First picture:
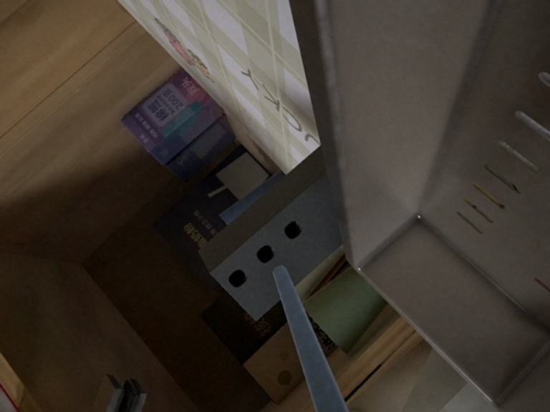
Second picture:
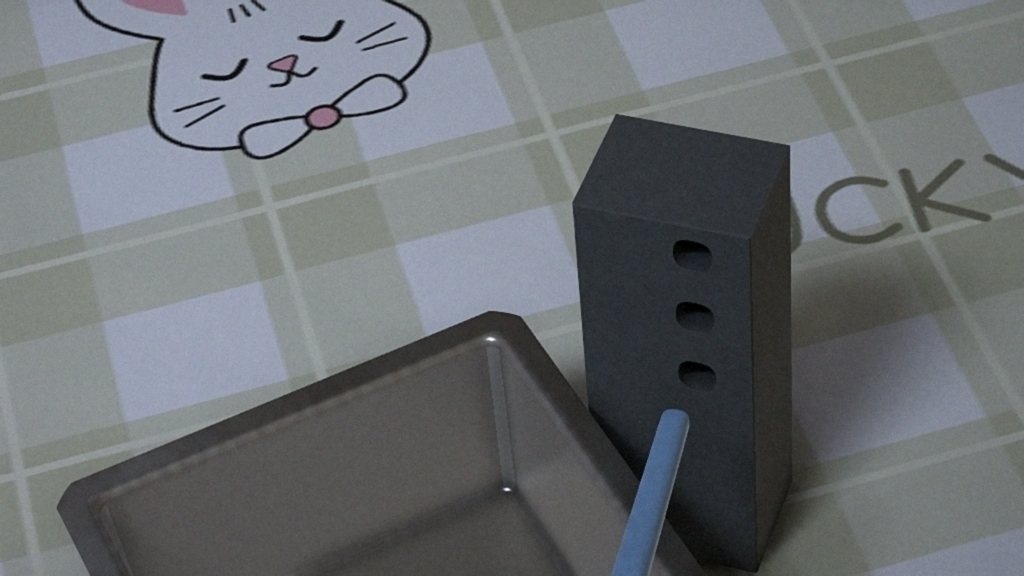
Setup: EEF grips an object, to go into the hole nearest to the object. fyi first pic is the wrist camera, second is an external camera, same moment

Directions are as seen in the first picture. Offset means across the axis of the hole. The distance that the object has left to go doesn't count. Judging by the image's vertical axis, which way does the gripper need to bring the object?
Down
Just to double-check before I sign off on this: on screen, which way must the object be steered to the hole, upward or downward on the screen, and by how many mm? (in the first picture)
Downward, 3 mm
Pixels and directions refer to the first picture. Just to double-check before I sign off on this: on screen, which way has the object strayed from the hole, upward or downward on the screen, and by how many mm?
Upward, 3 mm
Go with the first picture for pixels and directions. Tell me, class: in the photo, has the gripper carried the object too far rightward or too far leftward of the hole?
It has carried it too far leftward.
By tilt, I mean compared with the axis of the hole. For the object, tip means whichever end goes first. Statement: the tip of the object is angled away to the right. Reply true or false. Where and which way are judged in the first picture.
true
